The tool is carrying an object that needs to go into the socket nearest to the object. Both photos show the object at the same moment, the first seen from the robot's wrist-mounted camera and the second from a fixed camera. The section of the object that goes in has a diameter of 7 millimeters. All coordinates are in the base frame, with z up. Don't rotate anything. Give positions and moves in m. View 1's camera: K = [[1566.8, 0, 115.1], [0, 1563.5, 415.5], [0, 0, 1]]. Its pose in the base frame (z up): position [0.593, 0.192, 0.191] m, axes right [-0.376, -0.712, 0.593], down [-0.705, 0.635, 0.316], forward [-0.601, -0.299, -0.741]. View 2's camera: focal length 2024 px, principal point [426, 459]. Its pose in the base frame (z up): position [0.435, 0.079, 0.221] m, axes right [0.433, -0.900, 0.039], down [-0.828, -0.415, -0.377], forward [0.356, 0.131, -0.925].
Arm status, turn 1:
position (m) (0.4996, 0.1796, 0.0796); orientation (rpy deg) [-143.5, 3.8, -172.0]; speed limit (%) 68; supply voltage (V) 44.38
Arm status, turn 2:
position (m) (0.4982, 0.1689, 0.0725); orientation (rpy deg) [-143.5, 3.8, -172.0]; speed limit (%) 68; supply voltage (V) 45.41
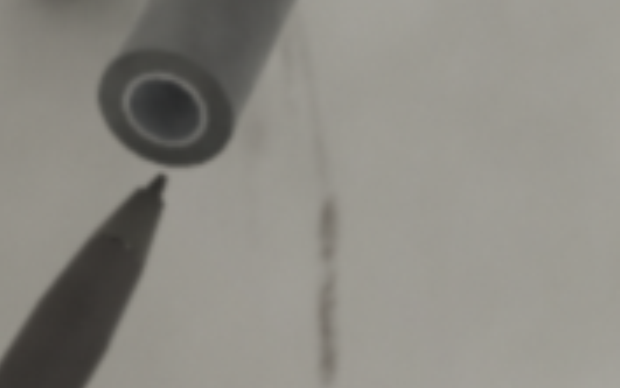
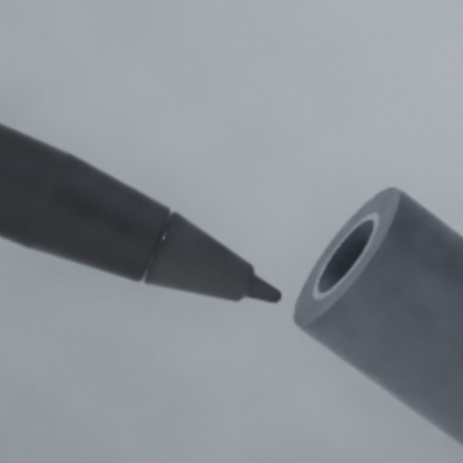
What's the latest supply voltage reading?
45.41 V
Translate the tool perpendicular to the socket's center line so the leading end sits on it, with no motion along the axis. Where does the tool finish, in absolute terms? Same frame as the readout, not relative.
(0.5046, 0.1681, 0.0740)
